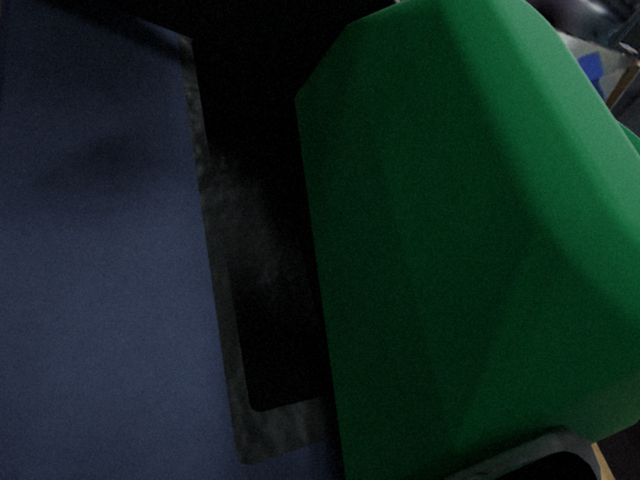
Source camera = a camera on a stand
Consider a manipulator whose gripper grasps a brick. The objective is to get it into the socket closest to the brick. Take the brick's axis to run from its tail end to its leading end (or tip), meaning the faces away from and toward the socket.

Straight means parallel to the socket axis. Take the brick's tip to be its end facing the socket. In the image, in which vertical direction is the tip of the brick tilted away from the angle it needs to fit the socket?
Down

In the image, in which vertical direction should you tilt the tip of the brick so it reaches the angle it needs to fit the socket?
Up

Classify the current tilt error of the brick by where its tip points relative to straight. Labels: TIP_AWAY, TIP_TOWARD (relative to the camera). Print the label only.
TIP_AWAY

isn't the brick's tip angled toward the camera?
no

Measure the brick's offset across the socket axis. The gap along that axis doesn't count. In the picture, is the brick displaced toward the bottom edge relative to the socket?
Yes

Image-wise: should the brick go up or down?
Up

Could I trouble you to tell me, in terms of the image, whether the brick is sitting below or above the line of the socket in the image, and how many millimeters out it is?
Below, 19 mm

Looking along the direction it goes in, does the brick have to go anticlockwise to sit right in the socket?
Yes

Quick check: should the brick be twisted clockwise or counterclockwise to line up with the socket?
counterclockwise
